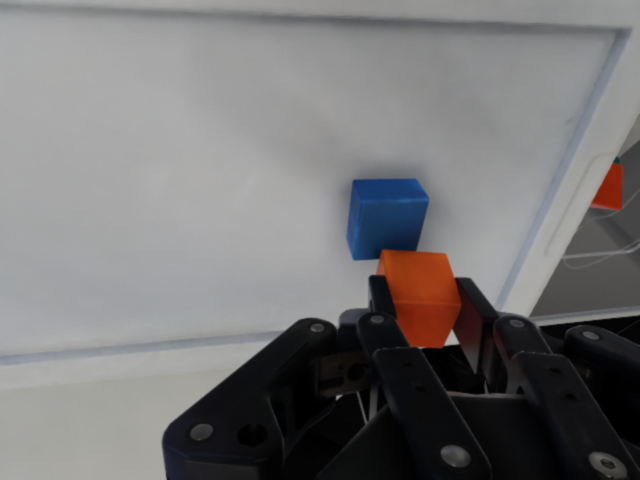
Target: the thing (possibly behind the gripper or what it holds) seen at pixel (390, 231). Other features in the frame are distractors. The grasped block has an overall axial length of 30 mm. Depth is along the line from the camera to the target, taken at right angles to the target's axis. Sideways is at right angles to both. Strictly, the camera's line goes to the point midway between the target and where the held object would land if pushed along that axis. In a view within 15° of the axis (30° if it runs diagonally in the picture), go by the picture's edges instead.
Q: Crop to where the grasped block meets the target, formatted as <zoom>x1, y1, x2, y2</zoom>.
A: <zoom>290, 130, 520, 360</zoom>
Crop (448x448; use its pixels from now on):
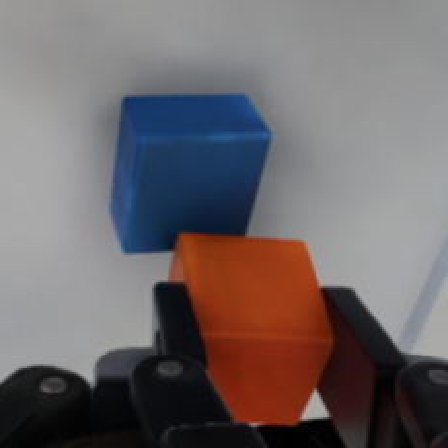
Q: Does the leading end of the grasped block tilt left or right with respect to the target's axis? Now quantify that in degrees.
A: 10° right
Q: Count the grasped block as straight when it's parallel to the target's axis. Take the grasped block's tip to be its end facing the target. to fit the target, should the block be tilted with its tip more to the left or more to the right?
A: left
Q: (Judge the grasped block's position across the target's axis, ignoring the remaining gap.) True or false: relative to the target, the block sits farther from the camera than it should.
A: True
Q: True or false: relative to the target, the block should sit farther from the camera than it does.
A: False
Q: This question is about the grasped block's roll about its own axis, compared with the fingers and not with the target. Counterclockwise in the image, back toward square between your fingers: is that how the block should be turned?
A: Yes
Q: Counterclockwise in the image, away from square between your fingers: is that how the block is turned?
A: No
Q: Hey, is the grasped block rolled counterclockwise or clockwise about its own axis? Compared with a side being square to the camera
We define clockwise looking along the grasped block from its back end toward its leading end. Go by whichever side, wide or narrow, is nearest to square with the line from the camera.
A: clockwise
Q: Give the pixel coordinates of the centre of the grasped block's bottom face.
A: (227, 280)
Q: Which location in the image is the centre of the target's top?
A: (195, 197)
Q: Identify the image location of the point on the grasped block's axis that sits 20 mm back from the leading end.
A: (241, 346)
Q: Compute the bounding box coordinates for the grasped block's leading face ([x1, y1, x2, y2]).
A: [156, 229, 305, 325]
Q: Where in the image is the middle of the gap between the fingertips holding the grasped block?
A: (248, 324)
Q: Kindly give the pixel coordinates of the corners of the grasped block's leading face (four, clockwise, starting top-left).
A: (177, 229), (305, 238), (271, 325), (156, 318)
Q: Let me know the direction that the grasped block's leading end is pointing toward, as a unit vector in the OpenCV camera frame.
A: [0.01, -0.66, 0.76]
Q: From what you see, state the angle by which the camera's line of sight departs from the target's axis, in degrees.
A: 42
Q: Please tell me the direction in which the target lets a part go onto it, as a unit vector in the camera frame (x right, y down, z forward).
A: [-0.16, -0.61, 0.77]
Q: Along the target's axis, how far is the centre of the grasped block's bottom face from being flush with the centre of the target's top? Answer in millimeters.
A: 4.3 mm
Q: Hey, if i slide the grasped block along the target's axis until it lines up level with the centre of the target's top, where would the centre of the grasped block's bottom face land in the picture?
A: (221, 268)
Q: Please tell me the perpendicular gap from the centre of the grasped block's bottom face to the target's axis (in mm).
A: 24.1
